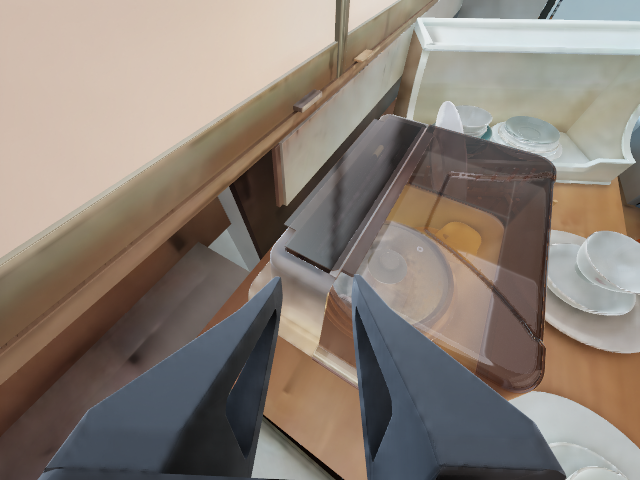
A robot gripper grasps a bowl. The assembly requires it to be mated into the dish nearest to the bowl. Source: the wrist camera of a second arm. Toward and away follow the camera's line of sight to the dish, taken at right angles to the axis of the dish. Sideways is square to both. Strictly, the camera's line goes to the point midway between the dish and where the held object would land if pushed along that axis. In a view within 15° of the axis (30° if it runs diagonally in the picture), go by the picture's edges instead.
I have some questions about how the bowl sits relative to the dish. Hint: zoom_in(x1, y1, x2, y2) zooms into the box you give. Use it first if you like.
zoom_in(500, 200, 640, 340)
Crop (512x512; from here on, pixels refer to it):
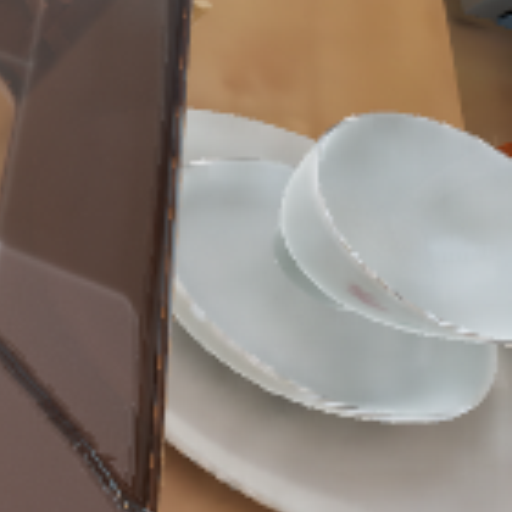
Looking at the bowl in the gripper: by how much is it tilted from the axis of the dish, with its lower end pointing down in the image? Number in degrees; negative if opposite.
-7
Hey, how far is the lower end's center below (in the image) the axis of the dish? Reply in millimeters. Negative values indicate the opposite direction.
-4
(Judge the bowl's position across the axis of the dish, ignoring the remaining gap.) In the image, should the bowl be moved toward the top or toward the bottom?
Bottom
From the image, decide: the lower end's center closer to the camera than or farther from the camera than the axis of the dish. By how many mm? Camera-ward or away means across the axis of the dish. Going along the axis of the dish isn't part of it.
Can't tell exactly from this view: probably between 2 mm closer and 9 mm farther. A closer look or another angle would help.
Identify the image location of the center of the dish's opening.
(317, 276)
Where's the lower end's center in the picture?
(324, 263)
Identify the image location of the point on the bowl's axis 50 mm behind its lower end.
(431, 227)
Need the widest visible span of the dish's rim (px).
369 px
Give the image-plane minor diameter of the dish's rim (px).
192 px
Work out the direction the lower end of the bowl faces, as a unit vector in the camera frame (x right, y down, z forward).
[0.00, 0.46, 0.89]
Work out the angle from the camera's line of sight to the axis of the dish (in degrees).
52 deg
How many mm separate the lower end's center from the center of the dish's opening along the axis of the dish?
5 mm
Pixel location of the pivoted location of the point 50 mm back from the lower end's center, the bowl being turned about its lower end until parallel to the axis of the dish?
(421, 214)
